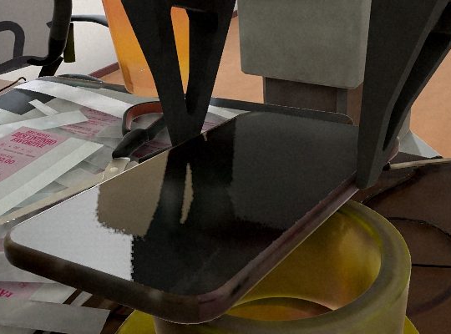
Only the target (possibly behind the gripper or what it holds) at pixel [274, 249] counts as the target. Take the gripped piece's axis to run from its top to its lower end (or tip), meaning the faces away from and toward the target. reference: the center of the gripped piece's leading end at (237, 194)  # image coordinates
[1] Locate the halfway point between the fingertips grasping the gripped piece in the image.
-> (268, 167)
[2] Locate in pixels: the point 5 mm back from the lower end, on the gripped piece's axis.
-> (237, 181)
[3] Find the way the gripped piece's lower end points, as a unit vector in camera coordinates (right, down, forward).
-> [0.00, 0.93, 0.37]
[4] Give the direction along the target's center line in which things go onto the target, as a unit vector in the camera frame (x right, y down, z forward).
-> [0.07, 0.88, 0.47]
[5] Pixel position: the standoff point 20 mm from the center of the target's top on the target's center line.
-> (272, 202)
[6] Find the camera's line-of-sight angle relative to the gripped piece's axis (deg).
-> 65°
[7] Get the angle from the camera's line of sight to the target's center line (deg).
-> 54°
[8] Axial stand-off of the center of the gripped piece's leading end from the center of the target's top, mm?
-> 16.2 mm
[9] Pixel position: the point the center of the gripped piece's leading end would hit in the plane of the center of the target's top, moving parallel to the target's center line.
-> (240, 230)
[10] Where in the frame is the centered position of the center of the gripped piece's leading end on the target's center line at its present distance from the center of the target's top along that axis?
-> (272, 212)
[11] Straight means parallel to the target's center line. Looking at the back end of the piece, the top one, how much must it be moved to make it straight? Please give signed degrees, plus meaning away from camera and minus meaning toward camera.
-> -6°
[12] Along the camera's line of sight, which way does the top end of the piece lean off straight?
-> Away from the camera
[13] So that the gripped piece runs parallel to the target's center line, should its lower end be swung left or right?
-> right
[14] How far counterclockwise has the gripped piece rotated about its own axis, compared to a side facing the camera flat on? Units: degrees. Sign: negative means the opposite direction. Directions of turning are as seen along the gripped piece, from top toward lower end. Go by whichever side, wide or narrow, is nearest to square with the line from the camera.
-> -30
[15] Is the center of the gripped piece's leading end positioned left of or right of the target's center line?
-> left
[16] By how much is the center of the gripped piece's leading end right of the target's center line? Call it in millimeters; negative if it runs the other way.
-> -12.3
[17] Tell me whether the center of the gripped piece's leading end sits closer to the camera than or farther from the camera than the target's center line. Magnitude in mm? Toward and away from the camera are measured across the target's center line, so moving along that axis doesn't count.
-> farther, 13.5 mm
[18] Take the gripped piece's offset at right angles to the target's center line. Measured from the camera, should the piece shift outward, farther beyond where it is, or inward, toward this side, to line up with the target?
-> Inward
